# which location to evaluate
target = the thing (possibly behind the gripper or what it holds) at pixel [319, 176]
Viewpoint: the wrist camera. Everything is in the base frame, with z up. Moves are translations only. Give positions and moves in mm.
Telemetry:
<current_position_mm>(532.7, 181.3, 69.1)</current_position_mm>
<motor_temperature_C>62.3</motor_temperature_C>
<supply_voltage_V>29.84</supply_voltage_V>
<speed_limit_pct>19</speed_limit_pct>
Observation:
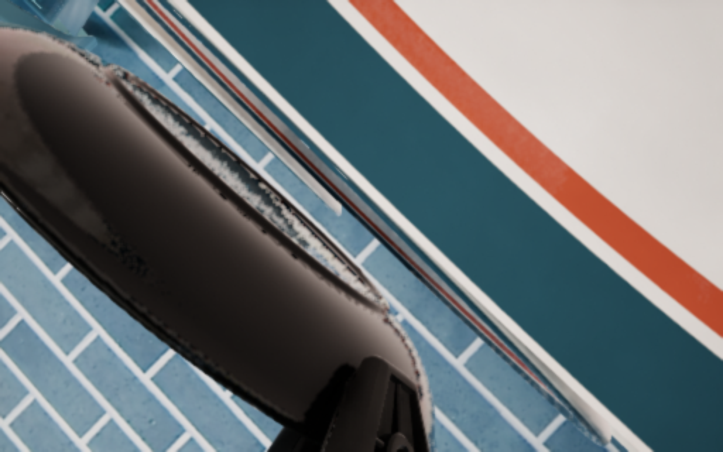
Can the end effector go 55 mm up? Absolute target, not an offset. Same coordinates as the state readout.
(532.7, 181.3, 124.1)
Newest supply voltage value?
29.84 V
